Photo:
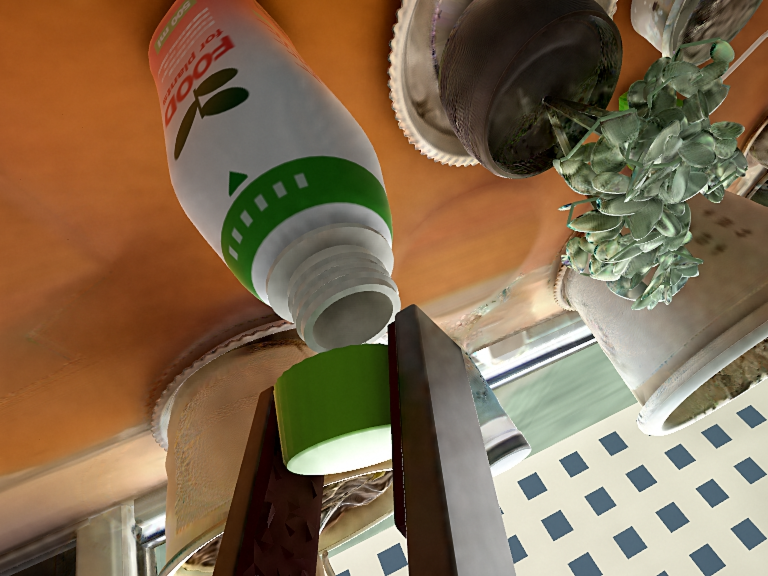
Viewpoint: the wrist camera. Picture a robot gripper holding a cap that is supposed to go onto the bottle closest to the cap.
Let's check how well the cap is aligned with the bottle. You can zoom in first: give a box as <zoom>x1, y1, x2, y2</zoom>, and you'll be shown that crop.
<zoom>200, 240, 450, 490</zoom>
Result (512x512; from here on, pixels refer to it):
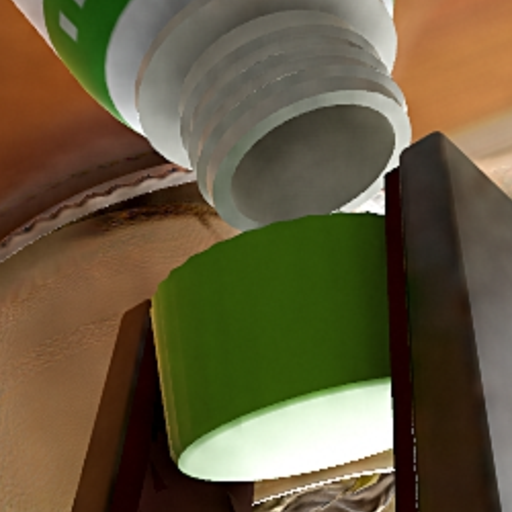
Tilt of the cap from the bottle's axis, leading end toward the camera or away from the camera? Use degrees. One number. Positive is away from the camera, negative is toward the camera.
-6
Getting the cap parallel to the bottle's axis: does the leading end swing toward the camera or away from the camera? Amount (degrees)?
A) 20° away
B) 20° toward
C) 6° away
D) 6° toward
C
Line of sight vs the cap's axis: 68°
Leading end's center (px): [298, 283]
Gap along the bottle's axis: 11.9 mm
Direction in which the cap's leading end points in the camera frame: [-0.24, -0.81, 0.54]
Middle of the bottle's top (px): [315, 167]
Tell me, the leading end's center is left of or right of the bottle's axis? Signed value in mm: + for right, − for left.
-7.1
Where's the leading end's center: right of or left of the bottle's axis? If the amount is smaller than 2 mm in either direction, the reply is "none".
Left
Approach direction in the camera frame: [-0.40, -0.68, 0.61]
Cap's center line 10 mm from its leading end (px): [317, 372]
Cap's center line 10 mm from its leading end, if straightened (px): [332, 363]
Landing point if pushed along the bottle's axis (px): [263, 200]
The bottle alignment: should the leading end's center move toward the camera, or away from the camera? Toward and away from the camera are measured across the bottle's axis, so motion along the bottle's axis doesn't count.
Toward
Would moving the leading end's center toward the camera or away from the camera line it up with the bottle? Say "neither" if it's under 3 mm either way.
neither
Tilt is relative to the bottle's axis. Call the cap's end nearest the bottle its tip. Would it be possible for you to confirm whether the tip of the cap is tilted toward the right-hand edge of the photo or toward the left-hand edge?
It is tilted toward the right-hand edge.
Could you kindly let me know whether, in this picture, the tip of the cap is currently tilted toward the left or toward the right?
The tip is tilted toward the right.
